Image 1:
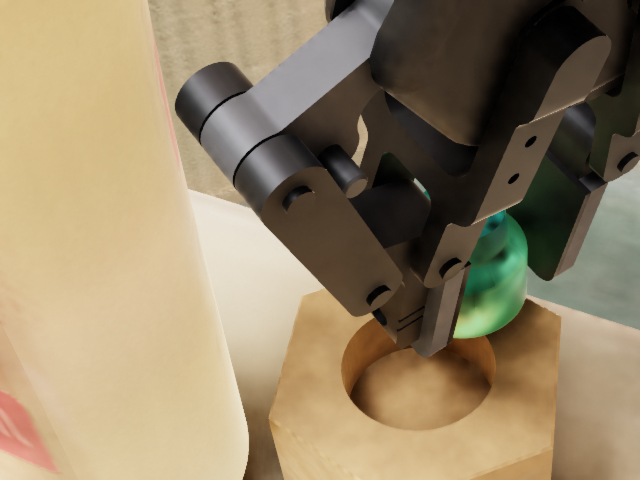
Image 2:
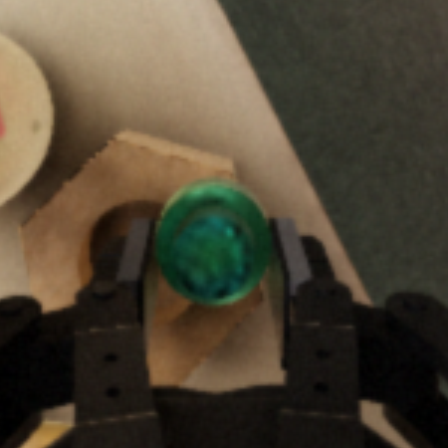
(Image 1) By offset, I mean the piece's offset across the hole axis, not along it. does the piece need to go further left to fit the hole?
yes
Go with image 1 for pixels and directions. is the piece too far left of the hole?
no
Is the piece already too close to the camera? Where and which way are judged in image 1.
No
